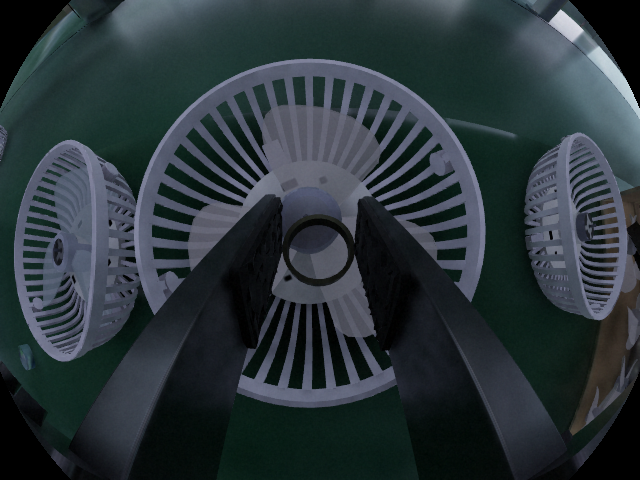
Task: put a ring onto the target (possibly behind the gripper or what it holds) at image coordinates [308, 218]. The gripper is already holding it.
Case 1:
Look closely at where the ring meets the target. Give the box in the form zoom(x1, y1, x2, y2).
zoom(210, 150, 430, 370)
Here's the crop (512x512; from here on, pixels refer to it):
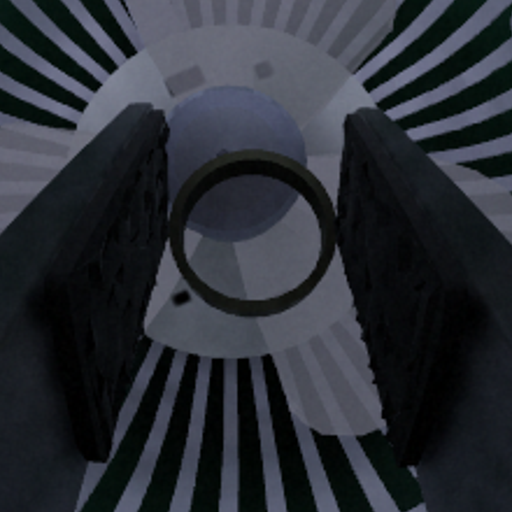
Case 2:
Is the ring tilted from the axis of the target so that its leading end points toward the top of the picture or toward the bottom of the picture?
down
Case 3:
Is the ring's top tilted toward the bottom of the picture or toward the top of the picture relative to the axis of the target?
up
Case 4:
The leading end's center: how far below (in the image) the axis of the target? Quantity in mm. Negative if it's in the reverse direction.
+15.4
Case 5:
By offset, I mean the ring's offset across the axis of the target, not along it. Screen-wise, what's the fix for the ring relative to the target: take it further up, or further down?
Take it further up on the screen.
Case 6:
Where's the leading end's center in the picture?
(252, 238)
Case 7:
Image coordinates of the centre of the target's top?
(228, 158)
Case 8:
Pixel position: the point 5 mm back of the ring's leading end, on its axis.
(252, 231)
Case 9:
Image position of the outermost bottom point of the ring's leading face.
(252, 317)
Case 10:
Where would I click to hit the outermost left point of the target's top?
(152, 158)
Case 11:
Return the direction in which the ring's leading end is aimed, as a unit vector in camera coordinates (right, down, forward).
[-0.02, 0.31, 0.95]
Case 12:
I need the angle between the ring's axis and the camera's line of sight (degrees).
15.2
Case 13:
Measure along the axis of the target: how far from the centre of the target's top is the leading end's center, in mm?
Unclear from nearly end-on: probably 0 to 9 mm. A side view would help.
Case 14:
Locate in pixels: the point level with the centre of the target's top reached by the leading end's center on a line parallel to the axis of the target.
(252, 239)
